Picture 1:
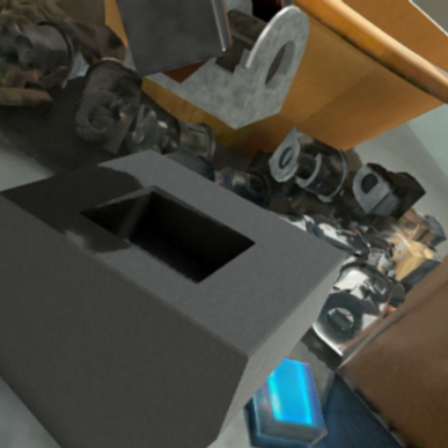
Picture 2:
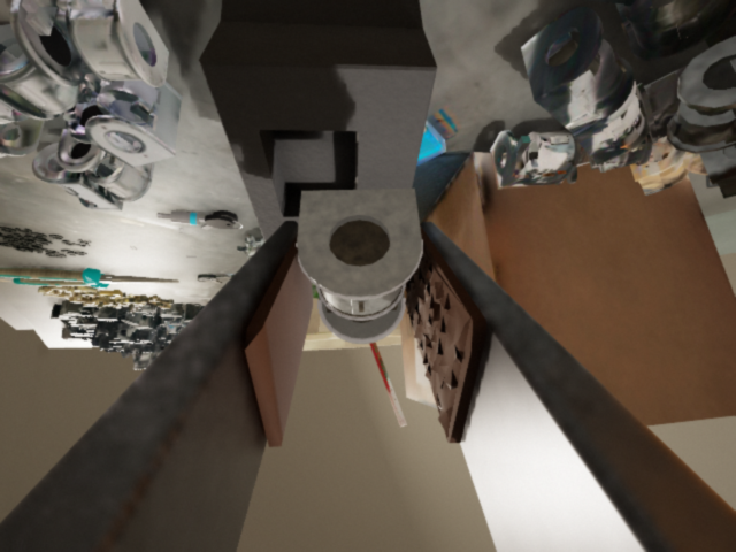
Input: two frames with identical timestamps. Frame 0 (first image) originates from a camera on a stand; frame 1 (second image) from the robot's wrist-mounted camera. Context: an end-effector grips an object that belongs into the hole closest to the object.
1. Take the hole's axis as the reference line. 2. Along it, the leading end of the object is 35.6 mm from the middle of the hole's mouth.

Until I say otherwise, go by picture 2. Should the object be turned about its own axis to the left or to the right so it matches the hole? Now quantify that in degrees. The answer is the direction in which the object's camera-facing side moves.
3° right

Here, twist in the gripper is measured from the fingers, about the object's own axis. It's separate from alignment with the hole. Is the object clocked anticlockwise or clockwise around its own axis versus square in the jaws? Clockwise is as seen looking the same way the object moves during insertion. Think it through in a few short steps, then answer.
Across its leading end, its midline runs from (313, 234) to (406, 232)
Square in the fingers, that would run from (312, 233) to (406, 233)
So it's rolled about 2° anticlockwise
Answer: anticlockwise

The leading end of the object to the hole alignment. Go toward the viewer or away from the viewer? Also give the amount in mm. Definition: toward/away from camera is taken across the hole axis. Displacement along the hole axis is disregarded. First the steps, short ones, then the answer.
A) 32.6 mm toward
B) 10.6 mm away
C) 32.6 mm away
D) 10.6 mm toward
Picture 2: leading end at (359, 233), hole at (314, 179)
Picture 1: leading end at (205, 90), hole at (171, 228)
Let g be the gap along the axis, d the offset away from picture 2's camera, and s the offset to the right in picture 2
s ≈ 15.4 mm
In picture 2 it looks 13.7 mm out along the axis: 0.64 g + 0.76 d - 0.07 s = 13.7
In picture 1 it looks 40.1 mm out along the axis: 0.86 g - 0.28 d + 0.42 s = 40.1
Solving: g = 35.7 mm, d = -10.6 mm
Answer: B

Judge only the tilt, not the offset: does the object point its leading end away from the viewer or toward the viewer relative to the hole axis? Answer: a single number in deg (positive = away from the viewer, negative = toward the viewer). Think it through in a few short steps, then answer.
If it were straight, the object would be seen about 49° from end-on
It's seen about 54° from end-on
Its tail end leans 54 - 49 = 5° away from the viewer, so its leading end points toward the viewer
Answer: -5

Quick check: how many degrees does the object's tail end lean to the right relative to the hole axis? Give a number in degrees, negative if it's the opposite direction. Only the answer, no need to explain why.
0
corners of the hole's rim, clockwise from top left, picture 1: (77, 212), (153, 184), (257, 242), (195, 285)
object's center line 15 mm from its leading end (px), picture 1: (222, 37)
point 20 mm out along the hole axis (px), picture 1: (187, 165)
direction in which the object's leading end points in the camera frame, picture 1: [-0.33, 0.77, 0.55]
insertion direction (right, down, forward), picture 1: [-0.27, 0.81, 0.51]
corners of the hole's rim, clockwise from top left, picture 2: (258, 129), (358, 131), (356, 216), (281, 216)
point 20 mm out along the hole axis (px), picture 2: (312, 217)
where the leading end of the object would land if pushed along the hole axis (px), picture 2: (356, 159)
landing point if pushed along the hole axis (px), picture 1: (178, 199)
